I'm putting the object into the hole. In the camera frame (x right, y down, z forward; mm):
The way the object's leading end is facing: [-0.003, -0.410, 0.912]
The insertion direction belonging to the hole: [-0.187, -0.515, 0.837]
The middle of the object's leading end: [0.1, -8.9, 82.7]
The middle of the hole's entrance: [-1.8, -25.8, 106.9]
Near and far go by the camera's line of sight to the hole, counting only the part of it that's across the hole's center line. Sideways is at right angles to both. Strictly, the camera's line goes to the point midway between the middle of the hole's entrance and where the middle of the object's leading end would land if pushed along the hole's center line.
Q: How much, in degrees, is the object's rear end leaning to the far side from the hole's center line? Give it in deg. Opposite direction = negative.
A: -11.2
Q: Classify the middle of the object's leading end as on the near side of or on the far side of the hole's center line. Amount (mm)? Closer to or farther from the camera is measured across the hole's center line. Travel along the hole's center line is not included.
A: Far side, 0.1 mm
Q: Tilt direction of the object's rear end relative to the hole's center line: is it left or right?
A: Left
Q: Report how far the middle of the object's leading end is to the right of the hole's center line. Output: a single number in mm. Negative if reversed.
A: -4.0
